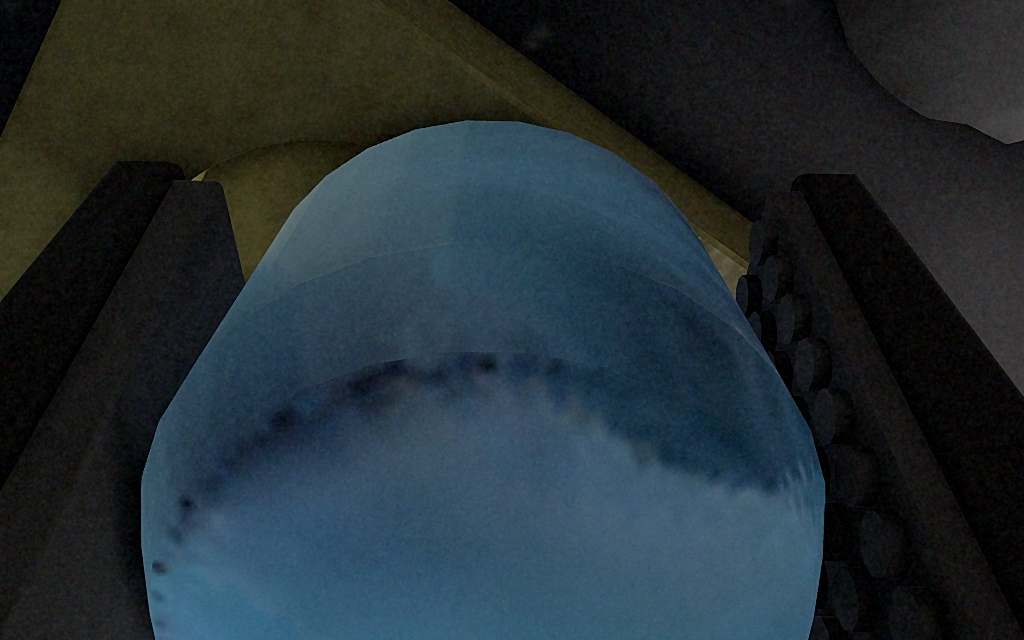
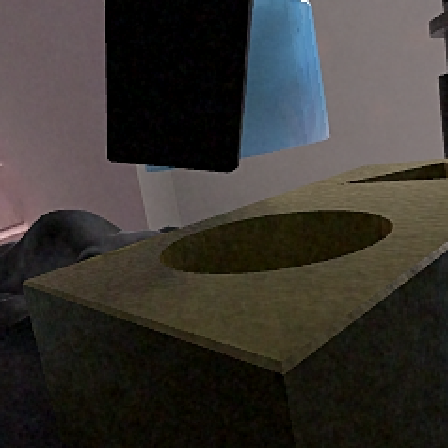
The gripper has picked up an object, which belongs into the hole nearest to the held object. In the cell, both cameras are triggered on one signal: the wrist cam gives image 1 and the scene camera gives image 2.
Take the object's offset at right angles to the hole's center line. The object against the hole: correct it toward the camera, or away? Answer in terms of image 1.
away
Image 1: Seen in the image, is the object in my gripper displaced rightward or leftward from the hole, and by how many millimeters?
Rightward, 14 mm
